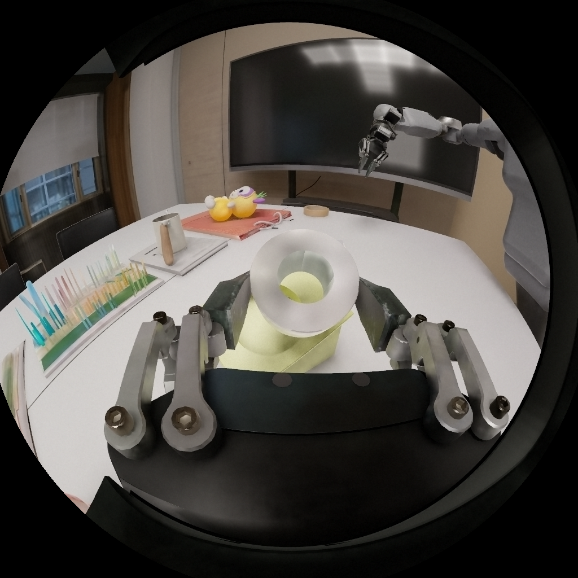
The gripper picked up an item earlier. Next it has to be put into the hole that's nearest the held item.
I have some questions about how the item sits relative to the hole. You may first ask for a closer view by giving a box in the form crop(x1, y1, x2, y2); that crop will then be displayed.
crop(160, 190, 380, 410)
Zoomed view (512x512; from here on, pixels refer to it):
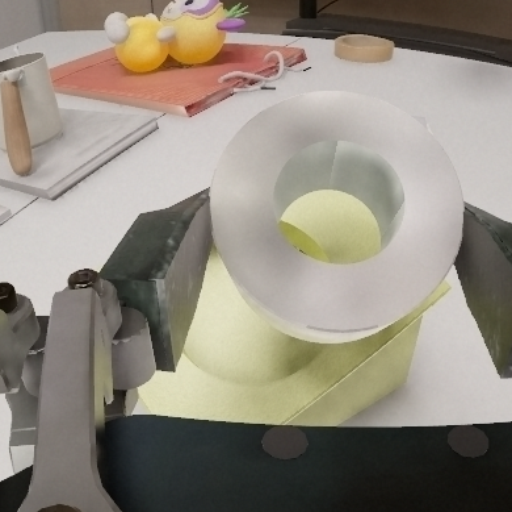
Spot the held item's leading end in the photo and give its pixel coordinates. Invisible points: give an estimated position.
(328, 238)
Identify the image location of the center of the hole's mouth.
(250, 295)
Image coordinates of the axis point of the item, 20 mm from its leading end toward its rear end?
(334, 216)
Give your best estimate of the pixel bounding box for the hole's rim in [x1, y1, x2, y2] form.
[163, 215, 338, 384]
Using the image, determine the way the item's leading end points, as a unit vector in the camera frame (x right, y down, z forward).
[-0.03, 0.30, 0.95]
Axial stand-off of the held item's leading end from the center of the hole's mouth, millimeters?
34 mm
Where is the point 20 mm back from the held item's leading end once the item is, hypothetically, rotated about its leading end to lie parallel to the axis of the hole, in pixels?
(335, 209)
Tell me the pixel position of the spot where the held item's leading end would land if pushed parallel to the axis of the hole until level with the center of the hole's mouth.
(320, 274)
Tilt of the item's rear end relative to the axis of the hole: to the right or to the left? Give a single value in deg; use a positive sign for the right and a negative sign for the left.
-1
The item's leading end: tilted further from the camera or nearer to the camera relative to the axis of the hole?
further
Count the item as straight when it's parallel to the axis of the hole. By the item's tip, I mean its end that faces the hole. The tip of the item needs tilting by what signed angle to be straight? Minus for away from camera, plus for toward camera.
+6°
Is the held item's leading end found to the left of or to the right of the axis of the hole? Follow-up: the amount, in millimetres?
25 mm right
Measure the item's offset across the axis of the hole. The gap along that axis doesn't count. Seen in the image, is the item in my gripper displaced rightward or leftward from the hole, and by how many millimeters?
Rightward, 25 mm
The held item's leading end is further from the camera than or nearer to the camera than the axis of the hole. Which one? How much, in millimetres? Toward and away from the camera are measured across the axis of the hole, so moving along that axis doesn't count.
9 mm further
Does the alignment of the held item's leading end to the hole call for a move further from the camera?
no
